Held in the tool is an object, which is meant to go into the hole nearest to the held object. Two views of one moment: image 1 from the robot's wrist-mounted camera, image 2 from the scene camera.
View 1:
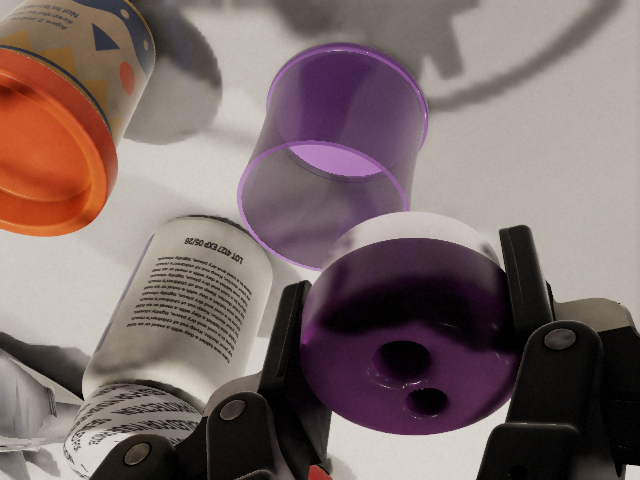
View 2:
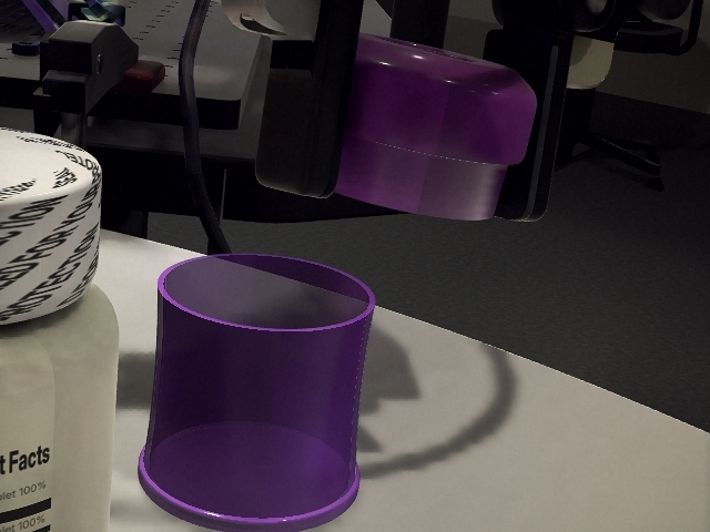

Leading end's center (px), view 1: (409, 282)
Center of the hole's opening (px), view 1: (322, 211)
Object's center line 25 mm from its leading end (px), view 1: (413, 368)
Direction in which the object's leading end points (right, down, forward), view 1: [0.06, -0.64, 0.76]
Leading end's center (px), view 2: (395, 191)
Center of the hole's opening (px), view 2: (267, 289)
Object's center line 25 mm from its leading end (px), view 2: (424, 66)
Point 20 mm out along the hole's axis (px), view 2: (276, 193)
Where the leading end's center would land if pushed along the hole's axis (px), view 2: (382, 293)
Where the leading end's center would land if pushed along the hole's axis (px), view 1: (418, 216)
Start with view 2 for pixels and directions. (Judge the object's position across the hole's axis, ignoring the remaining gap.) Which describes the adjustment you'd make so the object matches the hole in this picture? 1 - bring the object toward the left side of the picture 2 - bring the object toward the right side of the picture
1
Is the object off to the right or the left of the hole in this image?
The right
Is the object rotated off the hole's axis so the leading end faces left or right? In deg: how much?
Left, 5.9 deg
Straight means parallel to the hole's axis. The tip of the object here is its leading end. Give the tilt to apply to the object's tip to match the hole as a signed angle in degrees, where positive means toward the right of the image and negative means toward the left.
+5.9°
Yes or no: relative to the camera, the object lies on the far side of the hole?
Yes
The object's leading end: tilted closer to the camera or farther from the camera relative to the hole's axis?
Closer
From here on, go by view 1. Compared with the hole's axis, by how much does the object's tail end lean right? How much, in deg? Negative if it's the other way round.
6.0
